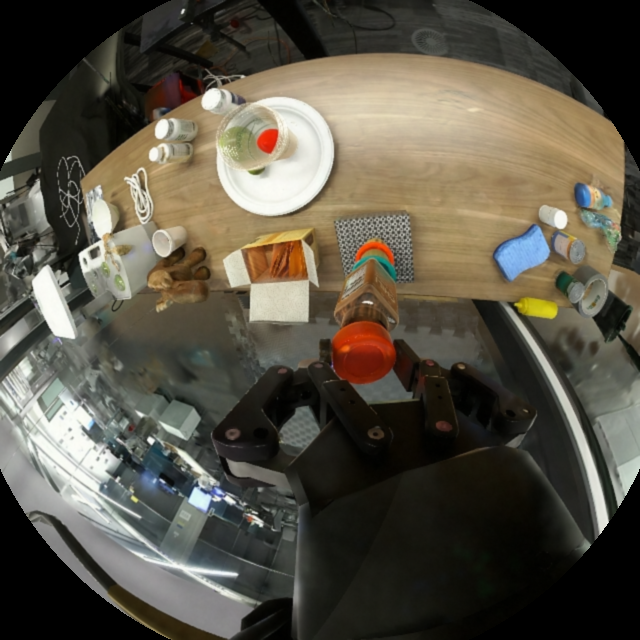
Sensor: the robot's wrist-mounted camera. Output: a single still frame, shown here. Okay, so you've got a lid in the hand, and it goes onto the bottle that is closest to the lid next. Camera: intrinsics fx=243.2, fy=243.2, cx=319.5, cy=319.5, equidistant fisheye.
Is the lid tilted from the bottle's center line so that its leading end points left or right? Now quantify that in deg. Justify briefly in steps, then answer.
Leading end at (361, 347)
10 mm back along its center line: (363, 356)
If it were straight, that would be at (360, 357)
The difference has a component of 3.4 px right
At about 1.47 px/mm, that's 3.4 / 1.47 = 2.3 mm
Its back end leans asin(2.3 / 10) = 13° that way, so its leading end points left
Answer: Left, 13 deg

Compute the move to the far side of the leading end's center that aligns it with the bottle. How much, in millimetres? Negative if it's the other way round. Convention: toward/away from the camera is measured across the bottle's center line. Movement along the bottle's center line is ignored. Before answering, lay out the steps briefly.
Leading end at (361, 347), bottle at (363, 335)
Gap along the axis ≈ 14.3 mm
Pushed straight on, it lands at (363, 336)
Its miss has a component of 0.5 px to the far side
Scale that way ≈ 1.06 px/mm
Offset = 0.5 / 1.06 = 0.5 mm
Answer: -0.5

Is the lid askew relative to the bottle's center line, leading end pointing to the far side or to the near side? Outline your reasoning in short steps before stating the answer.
Leading end at (361, 347)
10 mm back along its center line: (363, 356)
If it were straight, that would be at (360, 357)
The difference has a component of 0.6 px to the near side
At about 1.1 px/mm, that's 0.6 / 1.1 = 0.5 mm
Its back end leans asin(0.5 / 10) = 3° that way, so its leading end points to the far side
Answer: Far side

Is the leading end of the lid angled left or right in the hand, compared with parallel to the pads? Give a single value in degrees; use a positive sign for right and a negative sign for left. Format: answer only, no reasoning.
0

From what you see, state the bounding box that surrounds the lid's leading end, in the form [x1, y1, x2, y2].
[330, 321, 391, 371]

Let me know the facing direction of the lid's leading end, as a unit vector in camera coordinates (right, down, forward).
[0.00, -0.51, 0.86]

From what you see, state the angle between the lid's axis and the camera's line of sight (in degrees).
38 deg
